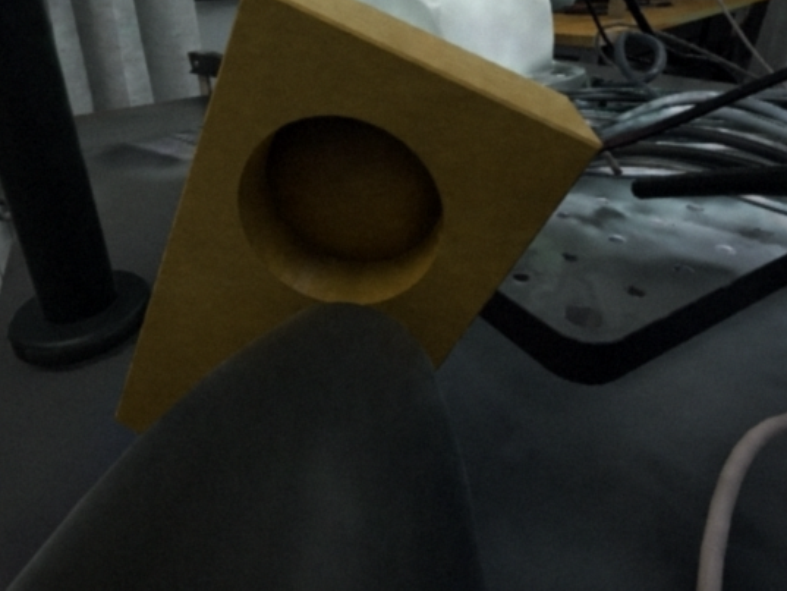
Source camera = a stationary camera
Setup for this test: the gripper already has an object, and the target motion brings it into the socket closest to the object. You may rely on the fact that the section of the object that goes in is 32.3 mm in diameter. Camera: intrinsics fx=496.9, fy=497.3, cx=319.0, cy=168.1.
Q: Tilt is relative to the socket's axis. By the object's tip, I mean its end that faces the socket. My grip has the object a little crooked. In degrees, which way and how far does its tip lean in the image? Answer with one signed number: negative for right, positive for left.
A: -3.4°

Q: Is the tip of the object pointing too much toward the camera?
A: No

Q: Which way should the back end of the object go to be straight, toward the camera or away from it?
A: Away from the camera, by 5.5°.

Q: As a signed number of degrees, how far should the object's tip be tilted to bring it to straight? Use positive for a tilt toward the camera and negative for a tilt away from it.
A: +5.5°

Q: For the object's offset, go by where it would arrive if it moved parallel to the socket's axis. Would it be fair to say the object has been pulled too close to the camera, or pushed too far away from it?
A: pushed

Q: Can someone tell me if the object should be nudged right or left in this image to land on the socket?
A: It should be nudged left.

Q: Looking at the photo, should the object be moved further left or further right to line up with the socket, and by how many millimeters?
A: Further left, 11.0 mm
